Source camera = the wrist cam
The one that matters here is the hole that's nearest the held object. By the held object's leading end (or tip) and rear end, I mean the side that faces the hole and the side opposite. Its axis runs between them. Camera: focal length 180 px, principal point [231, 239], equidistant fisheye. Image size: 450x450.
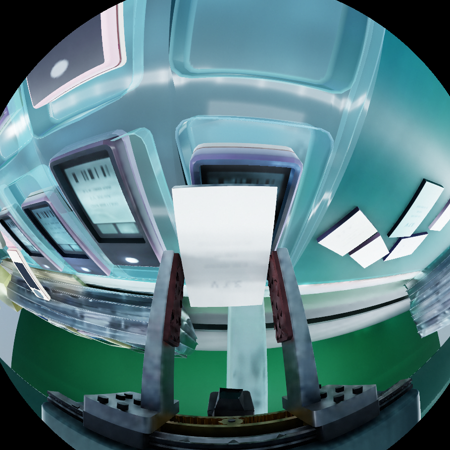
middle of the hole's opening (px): [243, 220]
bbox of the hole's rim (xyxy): [197, 164, 296, 255]
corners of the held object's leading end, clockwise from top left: [174, 185], [274, 184], [260, 299], [191, 301]
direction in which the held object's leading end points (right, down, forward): [-0.05, -0.48, 0.88]
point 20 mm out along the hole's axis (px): [246, 249]
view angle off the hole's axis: 46°
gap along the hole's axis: 22 mm
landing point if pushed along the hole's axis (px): [225, 221]
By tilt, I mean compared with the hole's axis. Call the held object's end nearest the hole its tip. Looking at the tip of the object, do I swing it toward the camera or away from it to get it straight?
Toward
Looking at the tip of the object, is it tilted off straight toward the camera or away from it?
Away
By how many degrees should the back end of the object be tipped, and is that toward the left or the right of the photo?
3°, toward the left.
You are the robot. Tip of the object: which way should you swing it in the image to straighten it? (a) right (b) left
a
